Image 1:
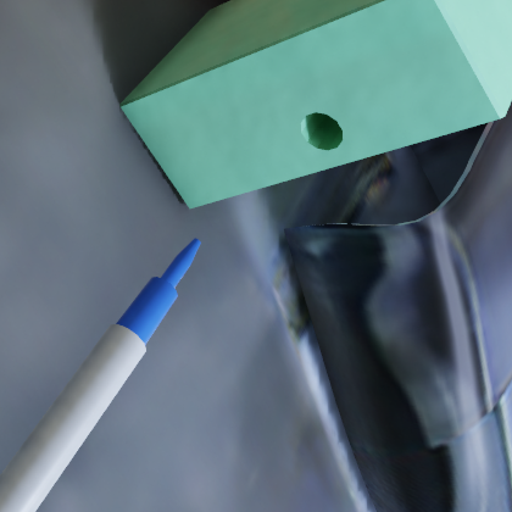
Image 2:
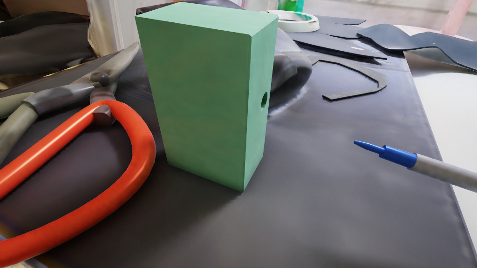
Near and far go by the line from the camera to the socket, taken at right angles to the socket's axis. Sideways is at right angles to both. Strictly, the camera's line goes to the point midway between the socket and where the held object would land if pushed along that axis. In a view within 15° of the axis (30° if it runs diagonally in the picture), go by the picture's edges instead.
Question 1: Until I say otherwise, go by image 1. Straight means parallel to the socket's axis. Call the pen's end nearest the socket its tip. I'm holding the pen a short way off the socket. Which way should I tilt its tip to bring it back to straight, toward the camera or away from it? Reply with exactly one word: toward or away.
away

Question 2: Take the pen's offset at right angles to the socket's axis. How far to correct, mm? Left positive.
-6.2 mm

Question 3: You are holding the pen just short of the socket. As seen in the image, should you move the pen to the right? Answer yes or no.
Yes

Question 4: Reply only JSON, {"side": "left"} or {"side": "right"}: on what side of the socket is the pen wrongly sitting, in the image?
{"side": "left"}
